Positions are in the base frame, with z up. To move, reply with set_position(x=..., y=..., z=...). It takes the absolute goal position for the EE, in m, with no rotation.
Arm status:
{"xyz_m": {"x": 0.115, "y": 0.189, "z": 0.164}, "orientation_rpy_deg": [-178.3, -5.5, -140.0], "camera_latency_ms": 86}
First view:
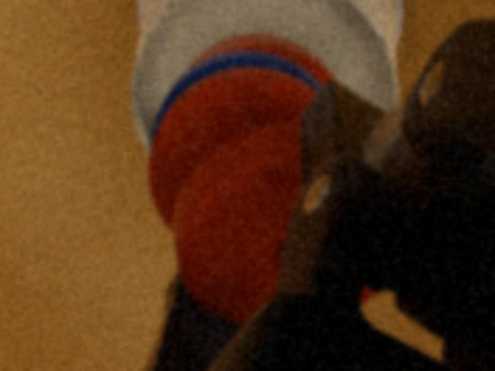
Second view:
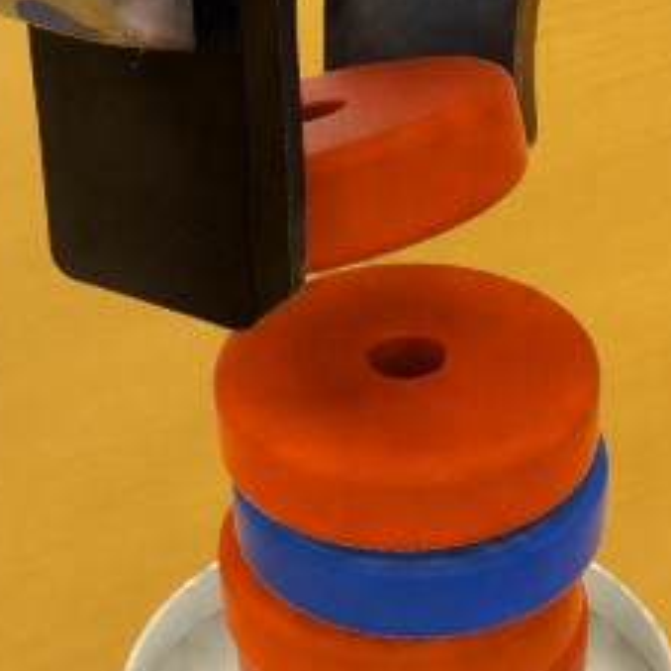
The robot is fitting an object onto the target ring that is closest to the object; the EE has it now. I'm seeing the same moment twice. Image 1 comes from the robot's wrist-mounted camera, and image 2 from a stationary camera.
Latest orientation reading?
[-178.3, -5.5, -140.0]

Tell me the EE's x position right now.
0.115
